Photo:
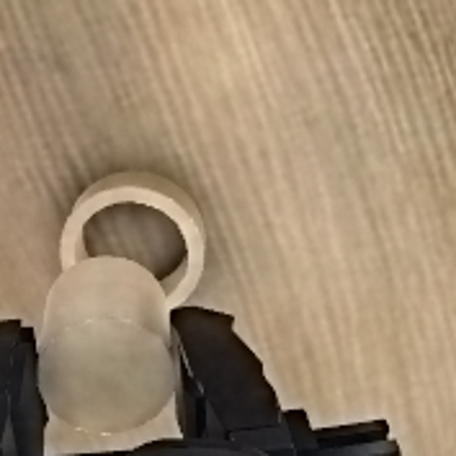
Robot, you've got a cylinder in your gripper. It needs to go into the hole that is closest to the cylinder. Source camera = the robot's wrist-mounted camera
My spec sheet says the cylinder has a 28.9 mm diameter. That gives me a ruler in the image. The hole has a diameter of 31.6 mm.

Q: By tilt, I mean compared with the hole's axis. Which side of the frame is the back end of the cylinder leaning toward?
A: Right
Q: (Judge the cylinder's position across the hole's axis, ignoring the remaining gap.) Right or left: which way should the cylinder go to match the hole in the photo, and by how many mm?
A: Right, 2.5 mm
